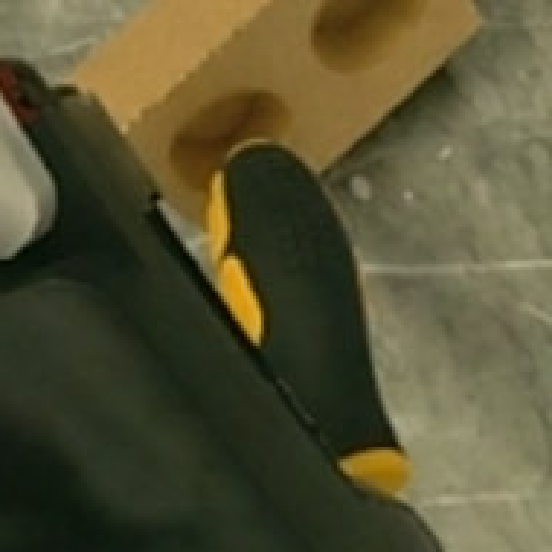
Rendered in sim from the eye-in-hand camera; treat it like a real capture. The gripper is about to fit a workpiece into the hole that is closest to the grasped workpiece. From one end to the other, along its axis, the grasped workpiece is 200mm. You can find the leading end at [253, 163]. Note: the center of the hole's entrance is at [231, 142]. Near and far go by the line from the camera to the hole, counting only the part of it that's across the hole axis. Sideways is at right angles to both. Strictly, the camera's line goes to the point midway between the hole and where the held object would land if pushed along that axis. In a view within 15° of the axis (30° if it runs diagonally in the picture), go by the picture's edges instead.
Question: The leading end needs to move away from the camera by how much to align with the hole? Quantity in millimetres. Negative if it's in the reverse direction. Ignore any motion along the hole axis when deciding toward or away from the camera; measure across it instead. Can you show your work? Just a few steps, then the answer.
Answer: Leading end at [253, 163], hole at [231, 142]
Gap along the axis ≈ 9.5 mm
Pushed straight in, it lands at [239, 142]
Its miss has a component of 3.8 px away from the camera
Scale that way ≈ 2.59 px/mm
Offset = 3.8 / 2.59 = 1.5 mm
So: -1.5

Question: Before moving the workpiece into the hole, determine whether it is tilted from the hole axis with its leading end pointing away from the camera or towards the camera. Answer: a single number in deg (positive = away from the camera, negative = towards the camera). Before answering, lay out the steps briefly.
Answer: If it were straight, the workpiece would be seen about 47° from end-on
It's seen about 41° from end-on
Its rear end leans 47 - 41 = 6° towards the camera, so its leading end points away from the camera
So: +6

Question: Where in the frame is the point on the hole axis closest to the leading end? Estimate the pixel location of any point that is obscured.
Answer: [245, 163]
